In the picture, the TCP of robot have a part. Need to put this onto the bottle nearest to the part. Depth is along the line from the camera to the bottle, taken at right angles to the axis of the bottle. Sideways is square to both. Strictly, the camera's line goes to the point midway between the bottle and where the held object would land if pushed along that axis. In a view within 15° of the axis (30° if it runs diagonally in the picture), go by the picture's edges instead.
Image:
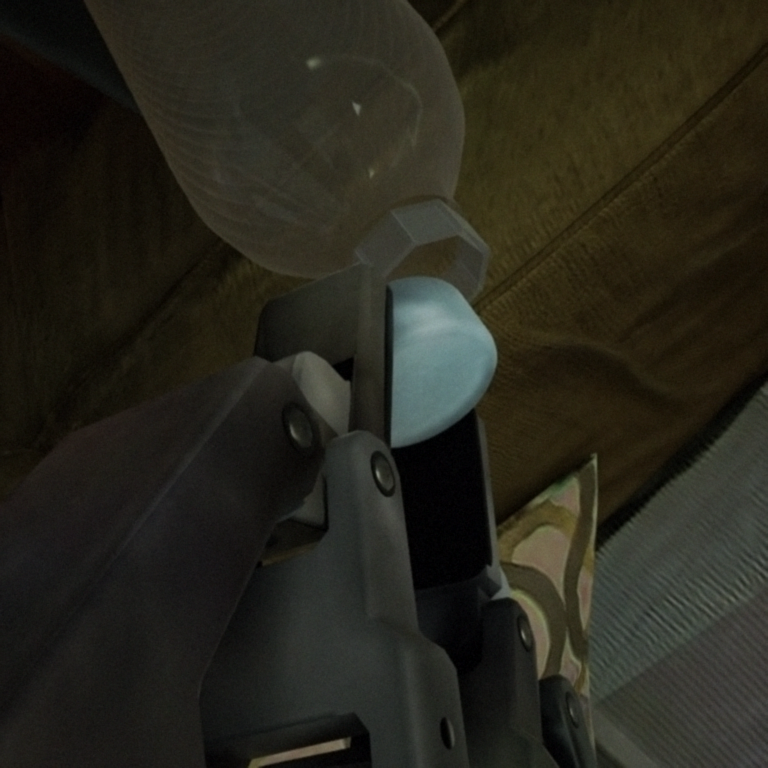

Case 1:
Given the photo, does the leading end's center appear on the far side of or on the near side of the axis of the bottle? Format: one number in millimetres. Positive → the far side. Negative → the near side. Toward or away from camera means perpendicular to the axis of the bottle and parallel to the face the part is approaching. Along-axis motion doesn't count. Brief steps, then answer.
Leading end at (391, 342), bottle at (431, 285)
Gap along the axis ≈ 4.1 mm
Pushed straight on, it lands at (382, 327)
Its miss has a component of 5.8 px to the far side
Scale that way ≈ 3.58 px/mm
Offset = 5.8 / 3.58 = 1.6 mm
Final answer: 1.6
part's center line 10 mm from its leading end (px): (415, 380)
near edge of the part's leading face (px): (356, 296)
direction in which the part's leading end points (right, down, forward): [-0.41, -0.69, 0.60]
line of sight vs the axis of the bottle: 50°
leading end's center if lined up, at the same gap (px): (442, 300)
